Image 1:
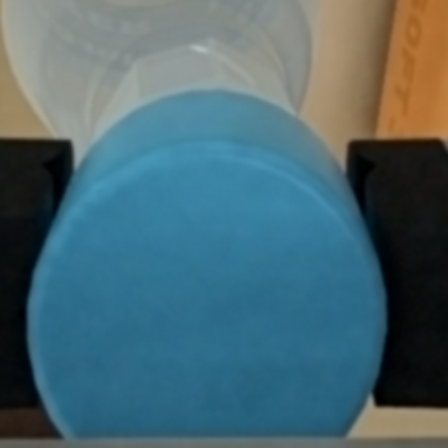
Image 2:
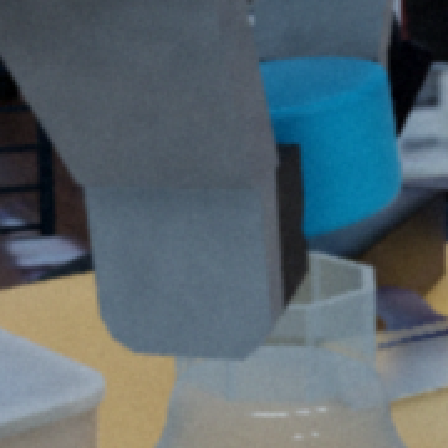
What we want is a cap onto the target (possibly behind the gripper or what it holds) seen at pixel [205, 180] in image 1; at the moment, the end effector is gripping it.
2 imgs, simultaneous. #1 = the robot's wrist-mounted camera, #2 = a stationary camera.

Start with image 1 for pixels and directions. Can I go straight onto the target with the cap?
Not yet. Swing the cap's back end 6.2 degrees to the right and 7.3 degrees away from the viewer, pivoting on its leading end. Then slide it straight on.

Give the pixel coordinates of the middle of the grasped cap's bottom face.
[209, 234]

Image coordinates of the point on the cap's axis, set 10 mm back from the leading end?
[208, 293]

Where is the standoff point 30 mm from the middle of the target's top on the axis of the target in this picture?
[252, 396]

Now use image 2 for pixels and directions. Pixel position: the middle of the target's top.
[276, 277]

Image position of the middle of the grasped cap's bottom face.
[276, 204]

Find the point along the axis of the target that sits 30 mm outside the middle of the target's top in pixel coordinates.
[272, 32]

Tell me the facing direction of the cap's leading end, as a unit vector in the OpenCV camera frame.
[0.15, 0.97, 0.19]

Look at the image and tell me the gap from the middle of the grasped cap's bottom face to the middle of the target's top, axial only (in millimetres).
9.3 mm

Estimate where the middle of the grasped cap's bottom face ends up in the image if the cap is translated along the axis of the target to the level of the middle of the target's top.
[277, 279]

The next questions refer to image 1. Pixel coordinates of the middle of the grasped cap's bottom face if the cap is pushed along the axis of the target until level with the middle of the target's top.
[199, 184]

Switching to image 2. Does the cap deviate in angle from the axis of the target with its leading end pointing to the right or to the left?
right
